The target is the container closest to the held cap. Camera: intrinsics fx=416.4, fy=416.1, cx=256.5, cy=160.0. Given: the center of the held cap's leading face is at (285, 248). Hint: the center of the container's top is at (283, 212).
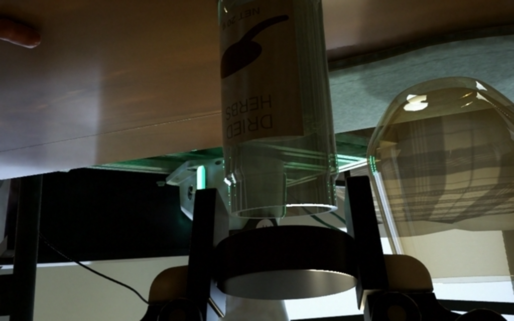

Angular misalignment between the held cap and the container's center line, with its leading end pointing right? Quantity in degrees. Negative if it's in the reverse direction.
0.6
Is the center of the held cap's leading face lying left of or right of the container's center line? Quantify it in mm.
left, 0.2 mm
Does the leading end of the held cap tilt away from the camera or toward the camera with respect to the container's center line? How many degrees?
away, 15.0 degrees
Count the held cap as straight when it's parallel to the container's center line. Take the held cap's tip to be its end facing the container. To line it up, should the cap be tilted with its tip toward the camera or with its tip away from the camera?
Tilt it 15.0° with its tip toward the camera.
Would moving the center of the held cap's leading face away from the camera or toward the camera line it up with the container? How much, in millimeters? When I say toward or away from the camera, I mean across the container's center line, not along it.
Hard to tell from this view: probably between 4.0 mm away and 17.0 mm away. A closer look or another angle would help.
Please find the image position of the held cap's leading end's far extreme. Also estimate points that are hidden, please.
(286, 266)
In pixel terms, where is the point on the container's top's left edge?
(229, 215)
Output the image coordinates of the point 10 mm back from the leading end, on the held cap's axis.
(287, 280)
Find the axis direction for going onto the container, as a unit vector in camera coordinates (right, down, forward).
[-0.05, -0.97, 0.24]
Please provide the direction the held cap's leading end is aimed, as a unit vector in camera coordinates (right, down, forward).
[-0.02, -0.88, 0.48]
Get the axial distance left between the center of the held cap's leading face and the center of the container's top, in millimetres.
13.1 mm
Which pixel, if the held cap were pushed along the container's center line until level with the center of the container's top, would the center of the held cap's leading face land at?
(282, 207)
